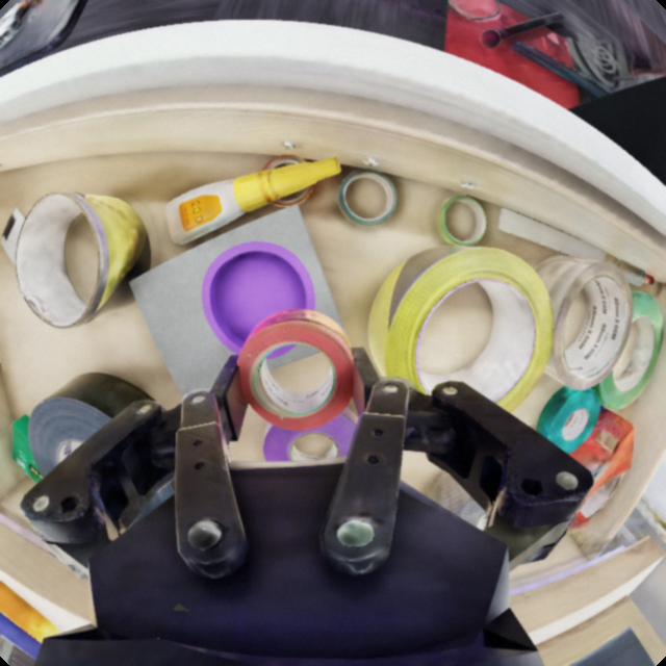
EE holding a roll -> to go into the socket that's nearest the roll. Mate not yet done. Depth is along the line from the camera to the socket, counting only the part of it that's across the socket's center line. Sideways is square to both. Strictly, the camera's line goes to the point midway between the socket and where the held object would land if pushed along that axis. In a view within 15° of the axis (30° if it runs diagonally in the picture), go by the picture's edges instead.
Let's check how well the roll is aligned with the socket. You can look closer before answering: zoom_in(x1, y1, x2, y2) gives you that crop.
zoom_in(150, 180, 490, 520)
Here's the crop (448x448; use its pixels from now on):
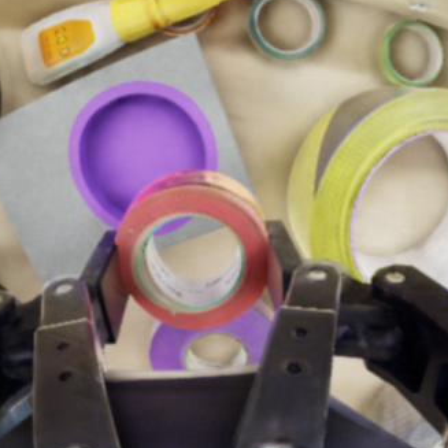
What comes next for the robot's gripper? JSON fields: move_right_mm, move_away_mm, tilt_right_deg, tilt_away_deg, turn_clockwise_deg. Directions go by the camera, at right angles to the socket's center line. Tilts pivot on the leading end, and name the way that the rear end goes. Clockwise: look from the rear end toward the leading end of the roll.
{"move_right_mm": -31.0, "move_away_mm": -10.4, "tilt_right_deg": -3, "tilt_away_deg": -3, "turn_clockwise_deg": 0}
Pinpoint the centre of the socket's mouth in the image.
[140, 161]
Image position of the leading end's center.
[195, 240]
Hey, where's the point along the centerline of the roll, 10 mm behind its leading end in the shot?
[194, 254]
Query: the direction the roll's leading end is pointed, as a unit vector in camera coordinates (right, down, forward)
[-0.08, -0.34, 0.94]
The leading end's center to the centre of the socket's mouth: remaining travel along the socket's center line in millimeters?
Can't tell exactly from nearly end-on: roughly 19 to 38 mm. A side view would help.
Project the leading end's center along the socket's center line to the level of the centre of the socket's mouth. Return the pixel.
[198, 212]
